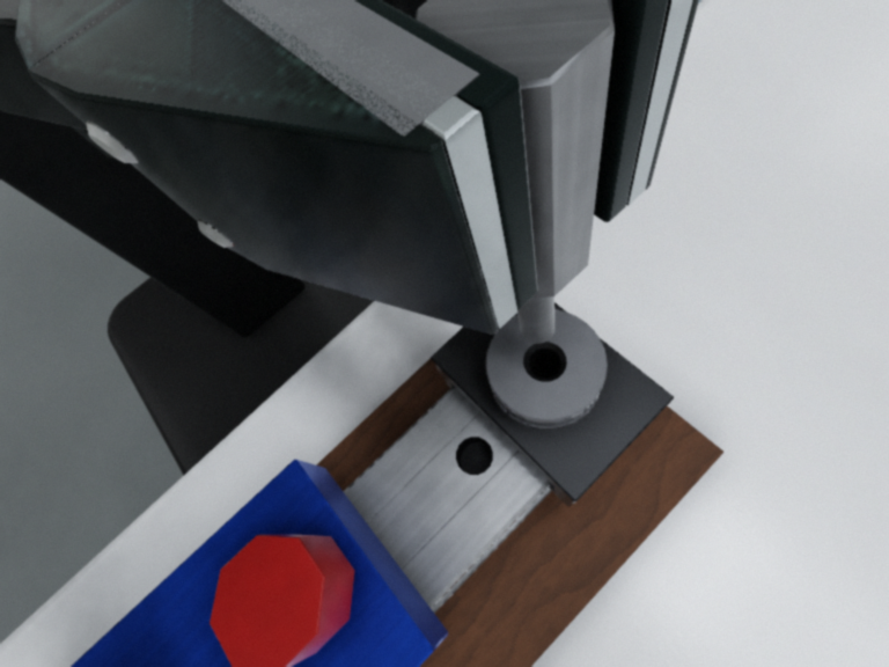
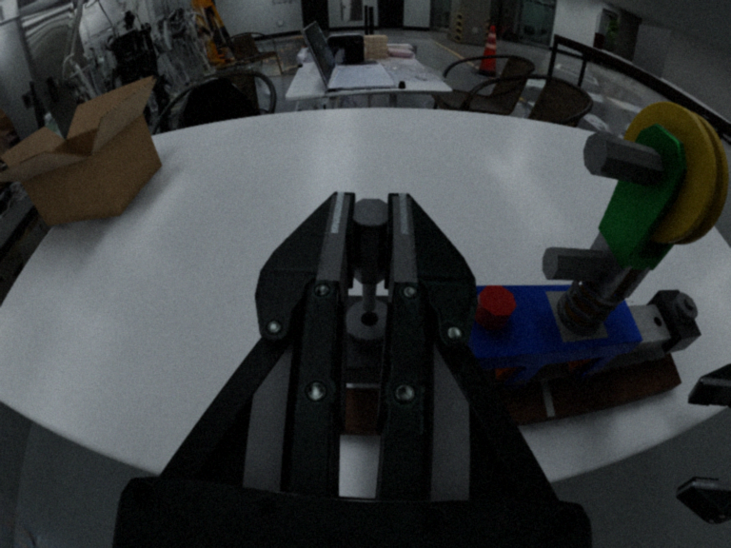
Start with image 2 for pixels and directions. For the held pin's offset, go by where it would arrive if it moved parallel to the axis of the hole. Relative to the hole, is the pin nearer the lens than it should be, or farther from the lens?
Nearer
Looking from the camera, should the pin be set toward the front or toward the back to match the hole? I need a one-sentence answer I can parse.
It should be set toward the back.
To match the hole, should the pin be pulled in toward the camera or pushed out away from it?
Pushed out
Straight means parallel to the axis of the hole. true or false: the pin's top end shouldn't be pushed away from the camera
false
